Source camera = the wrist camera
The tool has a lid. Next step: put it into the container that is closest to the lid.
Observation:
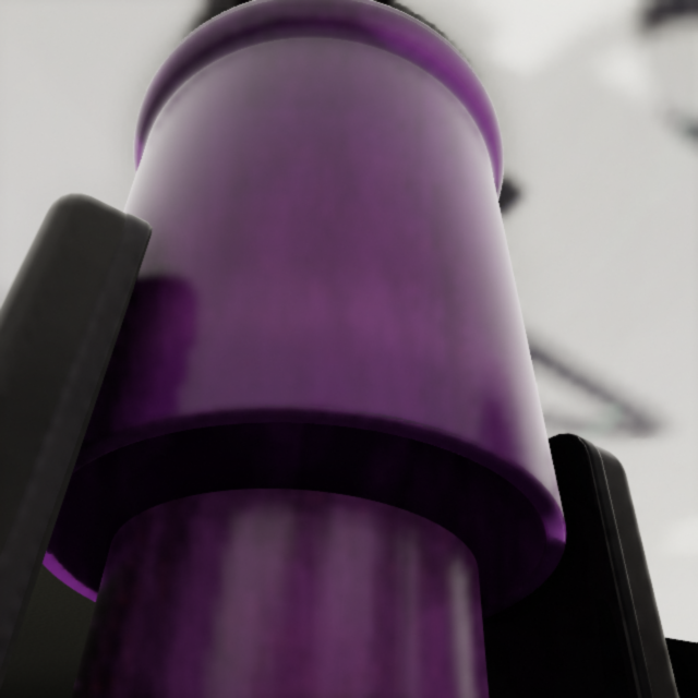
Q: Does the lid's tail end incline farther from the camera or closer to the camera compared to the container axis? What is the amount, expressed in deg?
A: 1 deg farther
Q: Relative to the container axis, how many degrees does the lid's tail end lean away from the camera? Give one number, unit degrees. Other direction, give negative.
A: 1
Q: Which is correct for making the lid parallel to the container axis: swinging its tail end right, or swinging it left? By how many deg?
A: 1 deg right
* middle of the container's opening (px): (298, 561)
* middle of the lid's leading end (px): (295, 575)
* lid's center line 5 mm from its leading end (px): (289, 639)
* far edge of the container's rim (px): (293, 642)
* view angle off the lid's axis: 69 deg
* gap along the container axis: 0.1 cm
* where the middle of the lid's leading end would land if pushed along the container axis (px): (296, 561)
